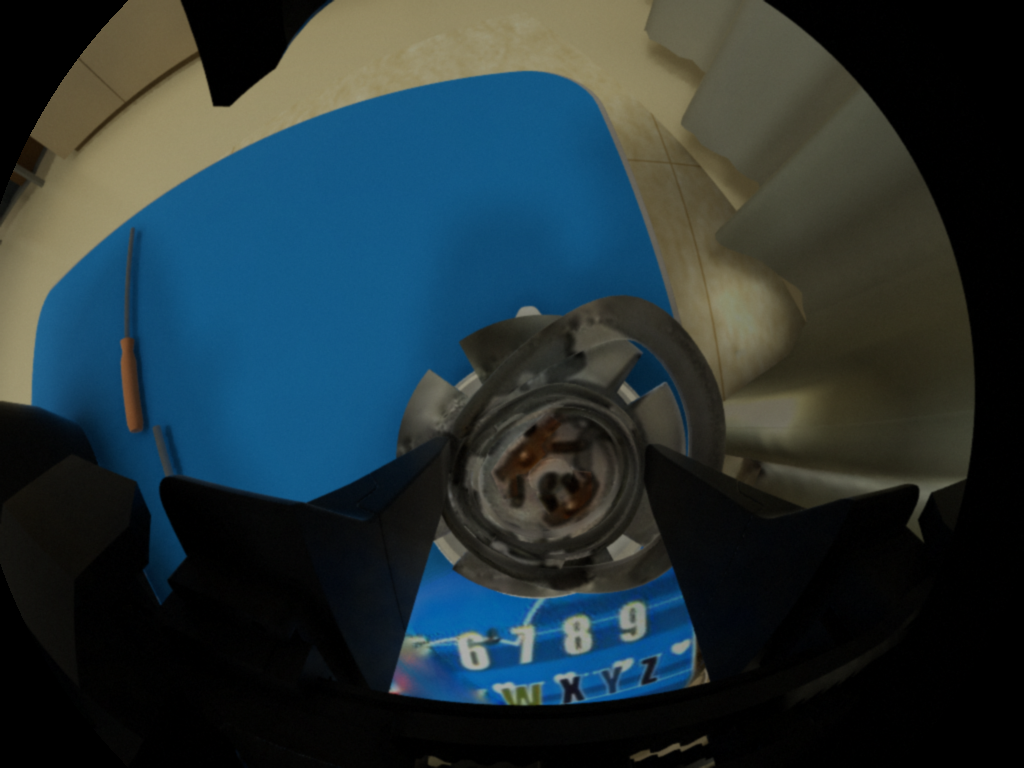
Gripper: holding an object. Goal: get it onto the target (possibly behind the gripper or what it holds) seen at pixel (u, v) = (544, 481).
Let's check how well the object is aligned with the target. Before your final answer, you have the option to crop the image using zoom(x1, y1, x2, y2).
zoom(240, 210, 750, 720)
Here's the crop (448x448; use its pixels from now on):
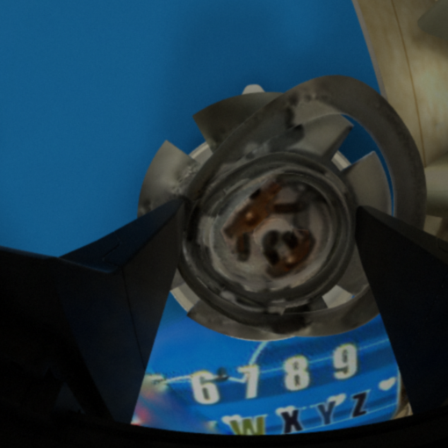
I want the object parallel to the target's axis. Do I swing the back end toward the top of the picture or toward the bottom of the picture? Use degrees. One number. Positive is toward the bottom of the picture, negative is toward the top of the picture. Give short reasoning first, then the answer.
Leading end at [268, 225]
10 mm back along its center line: [271, 232]
If it were straight, that would be at [271, 229]
The difference has a component of 3.6 px toward the bottom of the picture
At about 2.82 px/mm, that's 3.6 / 2.82 = 1.3 mm
Its back end leans asin(1.3 / 10) = 7° that way, so its leading end points toward the top of the picture
Answer: -7
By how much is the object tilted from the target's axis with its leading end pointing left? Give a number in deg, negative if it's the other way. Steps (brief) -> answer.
Leading end at [268, 225]
10 mm back along its center line: [271, 232]
If it were straight, that would be at [271, 229]
The difference has a component of 0.2 px right
At about 2.86 px/mm, that's 0.2 / 2.86 = 0.1 mm
Its back end leans asin(0.1 / 10) = 1° that way, so its leading end points left
Answer: 1
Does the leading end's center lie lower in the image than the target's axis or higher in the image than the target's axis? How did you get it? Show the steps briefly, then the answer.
Leading end at [268, 225], target at [267, 238]
Gap along the axis ≈ 27.8 mm
Pushed straight on, it lands at [263, 219]
Its miss has a component of 19.1 px toward the top of the picture
Scale that way ≈ 2.13 px/mm
Offset = 19.1 / 2.13 = 9.0 mm
Answer: Higher
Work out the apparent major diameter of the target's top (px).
223 px
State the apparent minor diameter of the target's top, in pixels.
216 px
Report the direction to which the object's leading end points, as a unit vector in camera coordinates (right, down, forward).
[-0.01, -0.02, 1.00]
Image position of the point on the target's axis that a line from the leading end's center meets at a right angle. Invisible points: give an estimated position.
[273, 249]
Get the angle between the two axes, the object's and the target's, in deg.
7°
